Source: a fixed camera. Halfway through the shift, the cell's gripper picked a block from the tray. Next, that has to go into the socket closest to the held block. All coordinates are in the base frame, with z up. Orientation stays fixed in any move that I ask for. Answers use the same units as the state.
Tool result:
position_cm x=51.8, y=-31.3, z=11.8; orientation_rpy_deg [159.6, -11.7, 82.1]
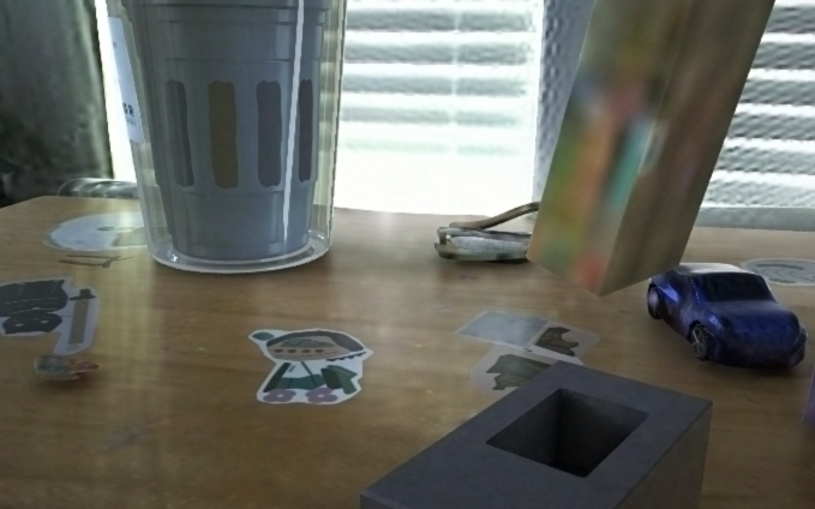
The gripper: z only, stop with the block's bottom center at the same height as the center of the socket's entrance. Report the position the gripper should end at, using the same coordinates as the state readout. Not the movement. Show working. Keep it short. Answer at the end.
Now at x=51.8, y=-31.3, z=11.8
Move by x=0.0, y=0.0, z=-3.1
x: 51.8 + 0.0 = 51.8
y: -31.3 + 0.0 = -31.3
z: 11.8 - 3.1 = 8.7
=> x=51.8, y=-31.3, z=8.7

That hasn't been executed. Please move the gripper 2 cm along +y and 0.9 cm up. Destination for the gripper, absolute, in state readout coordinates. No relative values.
x=51.8, y=-29.3, z=12.7
